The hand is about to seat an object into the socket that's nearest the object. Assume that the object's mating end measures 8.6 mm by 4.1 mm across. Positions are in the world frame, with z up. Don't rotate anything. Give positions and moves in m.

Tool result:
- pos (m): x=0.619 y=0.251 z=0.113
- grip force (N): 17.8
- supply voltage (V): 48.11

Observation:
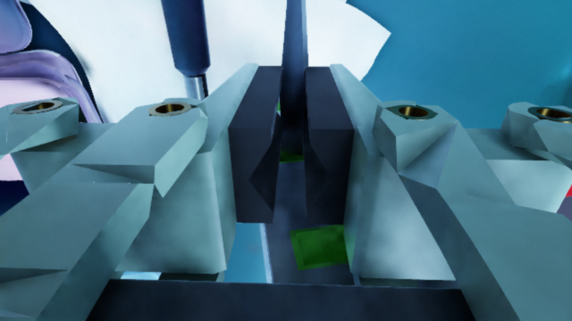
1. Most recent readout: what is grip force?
17.8 N
